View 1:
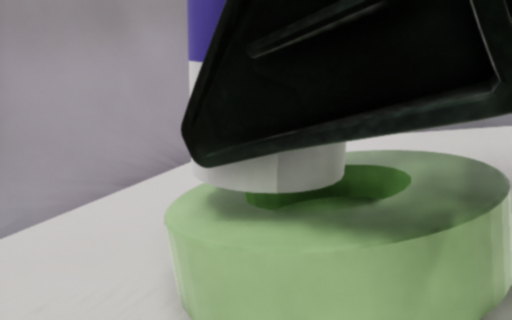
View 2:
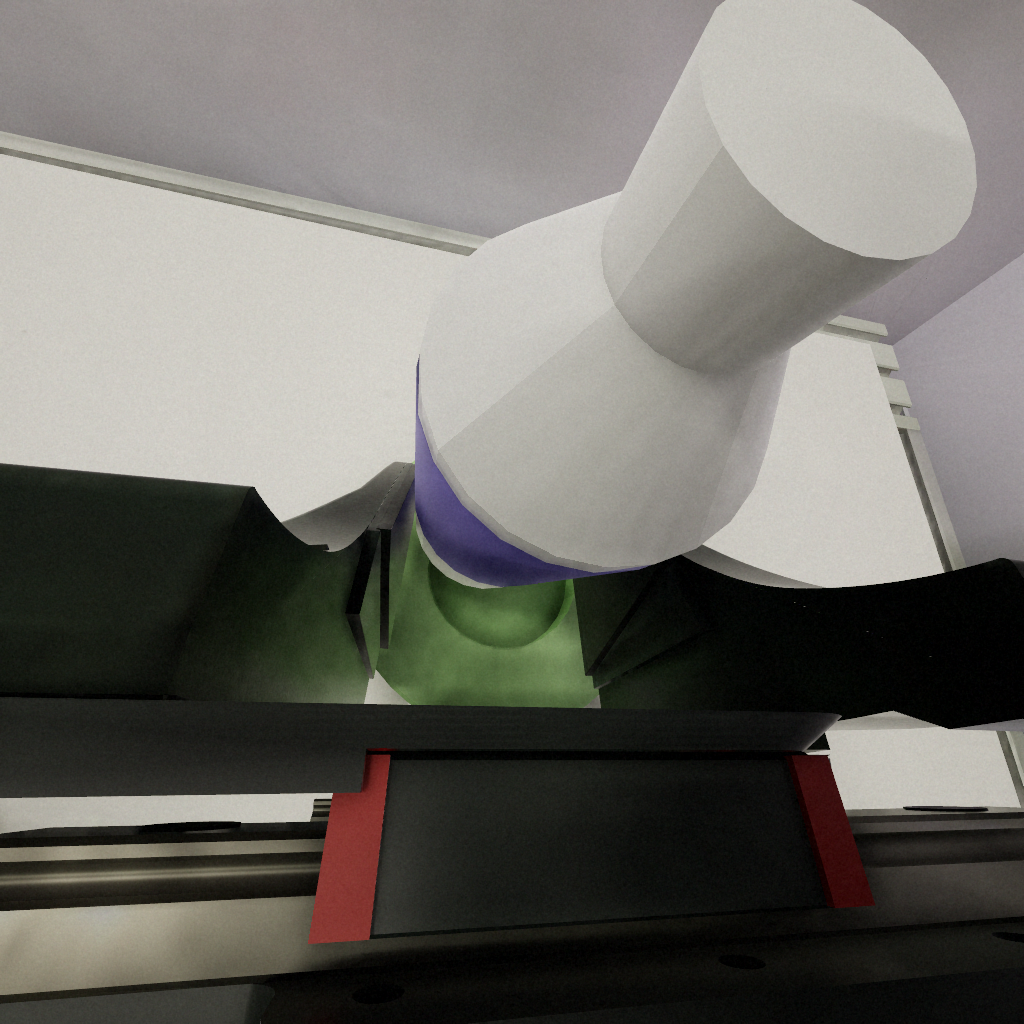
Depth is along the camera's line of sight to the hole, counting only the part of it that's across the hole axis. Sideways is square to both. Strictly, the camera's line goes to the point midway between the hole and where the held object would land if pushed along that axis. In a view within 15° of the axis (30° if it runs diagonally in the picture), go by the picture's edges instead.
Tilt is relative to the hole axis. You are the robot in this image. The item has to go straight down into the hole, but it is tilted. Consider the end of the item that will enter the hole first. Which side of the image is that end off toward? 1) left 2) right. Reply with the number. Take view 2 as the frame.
1
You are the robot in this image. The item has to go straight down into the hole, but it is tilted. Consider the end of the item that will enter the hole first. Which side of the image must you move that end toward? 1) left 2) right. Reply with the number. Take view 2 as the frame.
2
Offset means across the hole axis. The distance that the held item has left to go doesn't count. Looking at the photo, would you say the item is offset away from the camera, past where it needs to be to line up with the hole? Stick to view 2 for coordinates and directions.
Yes
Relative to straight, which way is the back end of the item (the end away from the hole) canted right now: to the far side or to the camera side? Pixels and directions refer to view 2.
Camera side
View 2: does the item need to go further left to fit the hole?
no
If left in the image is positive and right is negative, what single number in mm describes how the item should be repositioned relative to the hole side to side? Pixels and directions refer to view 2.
-15 mm
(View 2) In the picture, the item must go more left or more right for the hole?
More right
